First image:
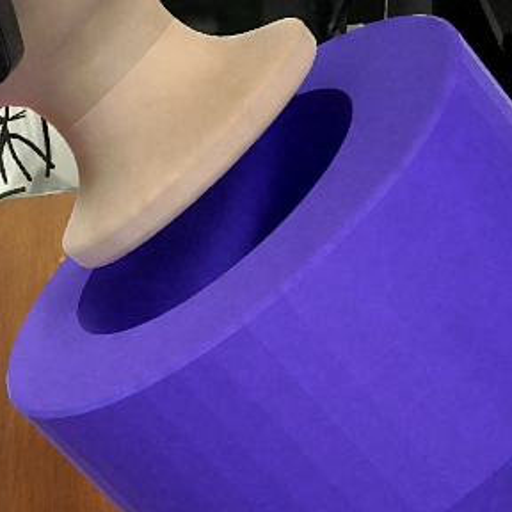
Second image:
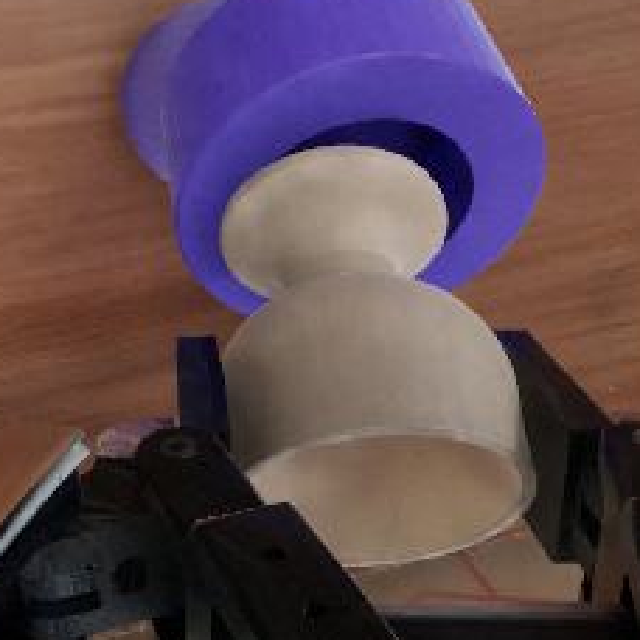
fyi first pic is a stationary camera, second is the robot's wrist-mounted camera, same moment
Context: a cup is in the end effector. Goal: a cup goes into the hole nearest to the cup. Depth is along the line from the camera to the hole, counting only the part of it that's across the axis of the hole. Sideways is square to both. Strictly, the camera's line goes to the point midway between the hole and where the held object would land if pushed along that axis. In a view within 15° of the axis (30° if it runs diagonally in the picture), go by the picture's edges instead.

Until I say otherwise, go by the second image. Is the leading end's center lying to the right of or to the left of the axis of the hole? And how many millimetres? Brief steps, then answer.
Leading end at [329, 222], hole at [358, 210]
Gap along the axis ≈ 4.3 mm
Pushed straight in, it lands at [325, 206]
Its miss has a component of 31.0 px to the left
Scale that way ≈ 5.36 px/mm
Offset = 31.0 / 5.36 = 5.8 mm
=> left, 5.8 mm
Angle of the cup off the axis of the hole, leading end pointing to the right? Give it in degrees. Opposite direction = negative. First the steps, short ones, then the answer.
Leading end at [329, 222]
50 mm back along its center line: [368, 461]
If it were straight, that would be at [398, 447]
The difference has a component of 33.0 px to the left
At about 6.63 px/mm, that's 33.0 / 6.63 = 5.0 mm
Its rear end leans asin(5.0 / 50) = 6° that way, so its leading end points to the right
=> 6
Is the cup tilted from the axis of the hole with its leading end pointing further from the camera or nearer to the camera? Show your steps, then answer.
Leading end at [329, 222]
50 mm back along its center line: [368, 461]
If it were straight, that would be at [398, 447]
The difference has a component of 7.8 px further from the camera
At about 3.45 px/mm, that's 7.8 / 3.45 = 2.3 mm
Its rear end leans asin(2.3 / 50) = 3° that way, so its leading end points nearer to the camera
=> nearer
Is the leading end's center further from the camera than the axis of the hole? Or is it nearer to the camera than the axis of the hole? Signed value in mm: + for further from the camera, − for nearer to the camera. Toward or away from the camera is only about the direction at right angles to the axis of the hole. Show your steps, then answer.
The second image: leading end at [329, 222], hole at [358, 210]
The first image: leading end at [196, 158], hole at [205, 210]
Let g be the gap along the axis, d the offset away from the second image's camera, and s the offset to the right in the second image
s ≈ -5.8 mm
In the second image it looks 0.4 mm out along the axis: 0.71 g + 0.7 d + 0.01 s = 0.4
In the first image it looks 3.5 mm across the axis (right is positive): -1.0 d + 0.03 s = 3.5
Solving: g = 4.3 mm, d = -3.7 mm
=> -3.7
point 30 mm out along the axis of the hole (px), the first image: [50, 35]
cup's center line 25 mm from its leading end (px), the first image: [62, 21]
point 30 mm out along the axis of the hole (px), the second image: [398, 329]
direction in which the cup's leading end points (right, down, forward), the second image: [0.01, -0.77, 0.63]
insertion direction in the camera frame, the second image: [-0.07, -0.72, 0.69]
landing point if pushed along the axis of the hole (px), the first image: [217, 181]
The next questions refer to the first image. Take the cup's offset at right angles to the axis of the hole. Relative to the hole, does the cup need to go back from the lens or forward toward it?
Forward toward the lens, 5.9 mm.
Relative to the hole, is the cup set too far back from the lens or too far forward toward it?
Too far back from the lens, 5.9 mm.
